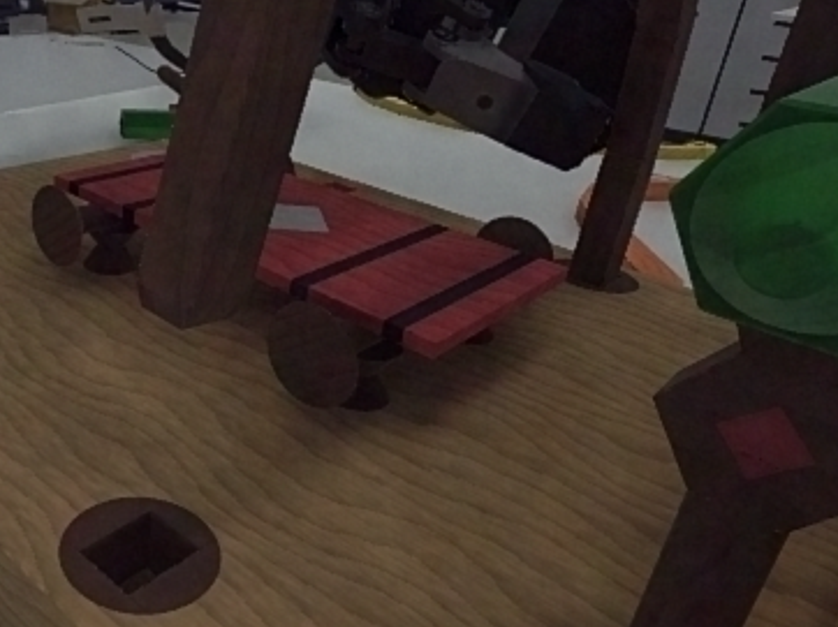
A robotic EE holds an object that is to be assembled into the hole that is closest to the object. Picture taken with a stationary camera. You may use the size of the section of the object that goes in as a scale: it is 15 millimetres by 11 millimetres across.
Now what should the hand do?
Tilt the object's top 9 degrees to the left and 4 degrees nearer to the camera, pivoting on its bottom. Turn it 4 degrees clockwise, as seen from its top. Move the object 4.5 mm to the left and 4.9 mm nearer to the camera. Then push it straight in.
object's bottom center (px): (187, 312)
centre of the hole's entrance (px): (140, 550)
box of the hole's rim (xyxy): [82, 512, 197, 593]
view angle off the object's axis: 68 degrees
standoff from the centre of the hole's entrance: 44.0 mm
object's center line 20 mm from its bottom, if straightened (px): (198, 190)
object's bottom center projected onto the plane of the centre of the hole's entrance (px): (167, 533)
